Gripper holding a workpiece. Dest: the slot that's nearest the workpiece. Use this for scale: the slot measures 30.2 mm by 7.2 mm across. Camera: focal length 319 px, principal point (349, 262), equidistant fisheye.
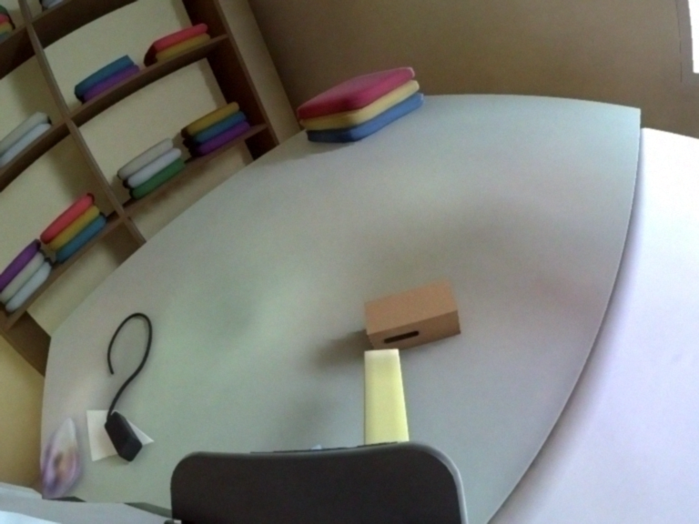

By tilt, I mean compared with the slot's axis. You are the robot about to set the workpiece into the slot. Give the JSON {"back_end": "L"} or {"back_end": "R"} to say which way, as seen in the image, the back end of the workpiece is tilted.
{"back_end": "L"}
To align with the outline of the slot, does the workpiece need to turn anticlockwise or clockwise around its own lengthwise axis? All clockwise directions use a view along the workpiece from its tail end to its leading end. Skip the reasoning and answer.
anticlockwise
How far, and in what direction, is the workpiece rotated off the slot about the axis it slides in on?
13 degrees clockwise
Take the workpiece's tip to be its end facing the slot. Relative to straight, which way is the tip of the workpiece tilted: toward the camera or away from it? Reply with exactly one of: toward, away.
away
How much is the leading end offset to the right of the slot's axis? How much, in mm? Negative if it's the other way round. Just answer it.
-18
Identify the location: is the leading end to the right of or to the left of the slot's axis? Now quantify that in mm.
18 mm left
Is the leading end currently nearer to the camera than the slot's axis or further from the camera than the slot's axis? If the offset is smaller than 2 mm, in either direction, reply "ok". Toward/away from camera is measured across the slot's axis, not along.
nearer
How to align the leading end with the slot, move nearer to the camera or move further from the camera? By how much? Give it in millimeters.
11 mm further
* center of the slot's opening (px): (401, 337)
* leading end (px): (381, 351)
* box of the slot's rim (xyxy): [382, 330, 419, 344]
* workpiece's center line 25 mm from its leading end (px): (382, 374)
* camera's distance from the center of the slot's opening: 26.8 cm
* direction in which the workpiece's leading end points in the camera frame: [0.03, -0.44, 0.90]
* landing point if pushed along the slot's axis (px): (378, 332)
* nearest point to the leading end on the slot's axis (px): (404, 355)
